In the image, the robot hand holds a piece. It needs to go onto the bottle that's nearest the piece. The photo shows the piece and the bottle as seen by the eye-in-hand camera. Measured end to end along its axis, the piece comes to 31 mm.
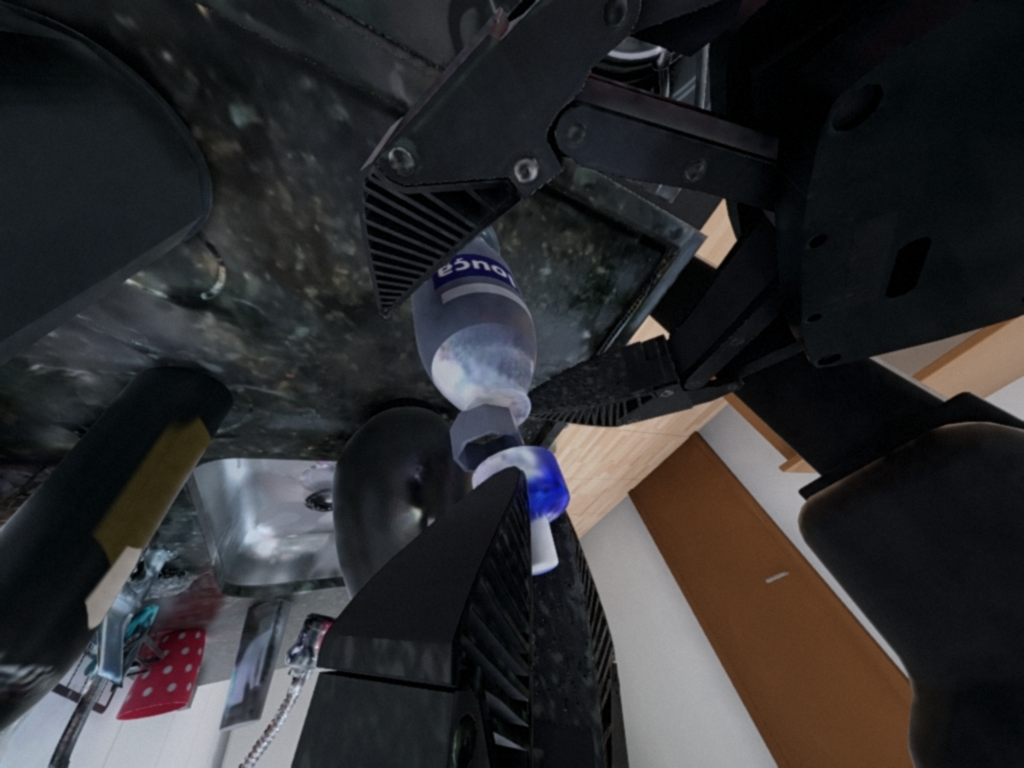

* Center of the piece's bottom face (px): [514, 471]
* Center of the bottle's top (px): [490, 453]
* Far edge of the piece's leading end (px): [519, 492]
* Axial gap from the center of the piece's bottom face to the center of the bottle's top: 5 mm
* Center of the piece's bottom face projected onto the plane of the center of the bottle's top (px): [511, 459]
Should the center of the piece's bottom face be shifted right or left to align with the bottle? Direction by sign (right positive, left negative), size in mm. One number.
-6
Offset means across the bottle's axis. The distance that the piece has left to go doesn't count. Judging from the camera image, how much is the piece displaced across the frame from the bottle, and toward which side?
6 mm toward the right
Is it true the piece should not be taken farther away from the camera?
Yes
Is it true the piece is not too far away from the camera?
No
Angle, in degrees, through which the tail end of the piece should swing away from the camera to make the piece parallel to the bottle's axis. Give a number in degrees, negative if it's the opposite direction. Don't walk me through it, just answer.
0
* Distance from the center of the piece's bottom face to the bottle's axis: 10 mm
